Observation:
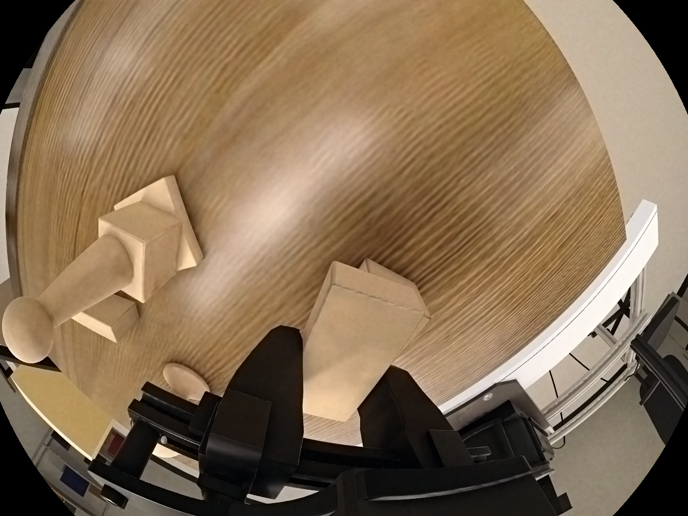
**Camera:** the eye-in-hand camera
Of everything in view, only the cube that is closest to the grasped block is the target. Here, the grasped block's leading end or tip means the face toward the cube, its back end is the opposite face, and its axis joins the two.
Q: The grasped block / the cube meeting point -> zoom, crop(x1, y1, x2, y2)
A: crop(210, 120, 540, 450)
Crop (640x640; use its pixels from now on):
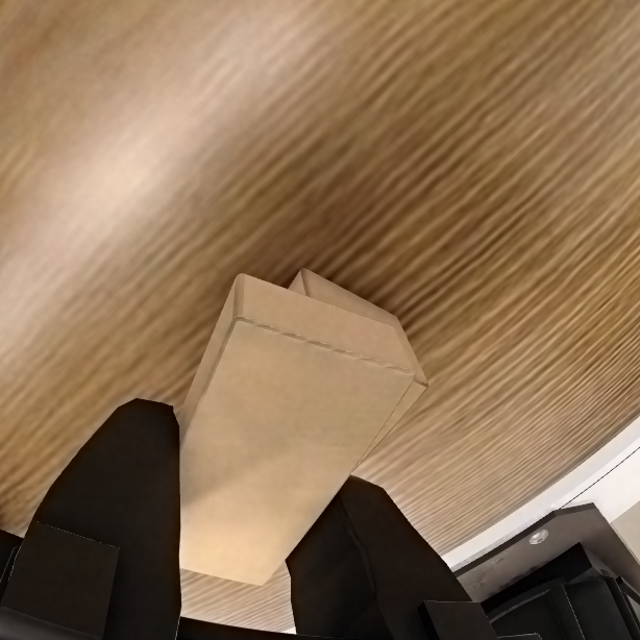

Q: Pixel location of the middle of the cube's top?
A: (337, 413)

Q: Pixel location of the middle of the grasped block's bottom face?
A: (252, 433)

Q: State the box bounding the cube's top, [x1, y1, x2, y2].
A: [241, 330, 433, 476]

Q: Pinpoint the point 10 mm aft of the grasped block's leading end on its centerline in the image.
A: (253, 472)

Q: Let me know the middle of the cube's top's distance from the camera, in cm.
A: 10.7 cm

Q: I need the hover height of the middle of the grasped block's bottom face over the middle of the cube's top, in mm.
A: 10.4 mm

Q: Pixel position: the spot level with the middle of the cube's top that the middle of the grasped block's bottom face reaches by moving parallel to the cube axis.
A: (252, 399)

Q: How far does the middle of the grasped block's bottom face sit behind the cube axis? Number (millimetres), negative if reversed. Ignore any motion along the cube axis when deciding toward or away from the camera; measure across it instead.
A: -6.3

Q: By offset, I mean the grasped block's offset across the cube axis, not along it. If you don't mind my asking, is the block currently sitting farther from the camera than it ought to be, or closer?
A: closer

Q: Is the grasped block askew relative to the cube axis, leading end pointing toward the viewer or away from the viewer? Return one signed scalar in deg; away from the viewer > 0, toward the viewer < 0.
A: 0.6

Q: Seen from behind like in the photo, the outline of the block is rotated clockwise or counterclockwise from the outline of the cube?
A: counterclockwise

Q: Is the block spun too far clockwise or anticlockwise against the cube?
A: anticlockwise

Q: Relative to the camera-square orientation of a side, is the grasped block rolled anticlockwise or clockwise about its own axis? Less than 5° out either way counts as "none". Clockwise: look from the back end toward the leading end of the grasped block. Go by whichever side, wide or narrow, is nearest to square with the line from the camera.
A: Clockwise
